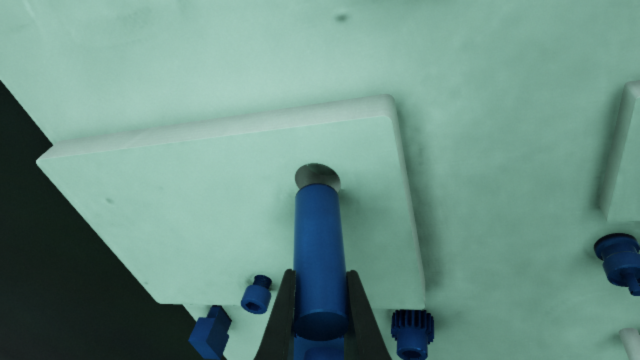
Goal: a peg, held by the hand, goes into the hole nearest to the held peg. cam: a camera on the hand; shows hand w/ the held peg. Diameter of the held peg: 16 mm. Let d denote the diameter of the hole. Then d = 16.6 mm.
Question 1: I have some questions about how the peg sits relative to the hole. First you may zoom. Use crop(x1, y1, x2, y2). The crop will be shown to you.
crop(150, 110, 400, 360)
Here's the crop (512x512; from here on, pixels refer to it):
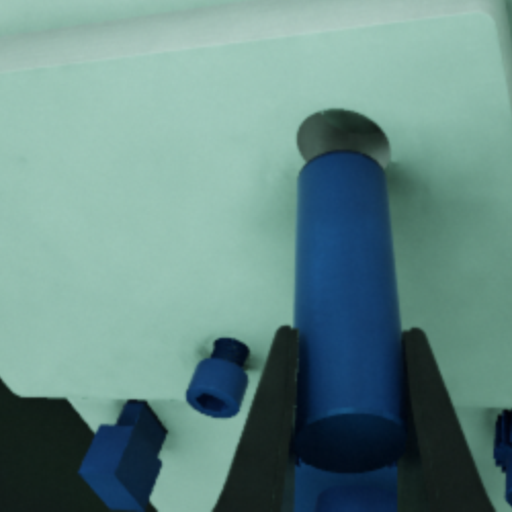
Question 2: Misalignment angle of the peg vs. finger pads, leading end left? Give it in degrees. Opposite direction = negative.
+1
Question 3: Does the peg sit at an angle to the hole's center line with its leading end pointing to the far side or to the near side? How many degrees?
Far side, 4°
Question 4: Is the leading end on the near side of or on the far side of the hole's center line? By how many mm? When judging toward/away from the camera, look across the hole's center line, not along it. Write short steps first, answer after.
Leading end at (341, 182), hole at (343, 147)
Gap along the axis ≈ 4.4 mm
Pushed straight in, it lands at (346, 165)
Its miss has a component of 16.5 px to the far side
Scale that way ≈ 4.06 px/mm
Offset = 16.5 / 4.06 = 4.1 mm
Answer: Far side, 4.1 mm
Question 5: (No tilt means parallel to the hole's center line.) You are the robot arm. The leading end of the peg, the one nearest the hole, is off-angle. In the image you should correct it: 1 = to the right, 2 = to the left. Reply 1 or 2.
1
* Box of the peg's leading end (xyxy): [296, 148, 386, 214]
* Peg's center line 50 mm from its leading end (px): (351, 444)
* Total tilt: 13°
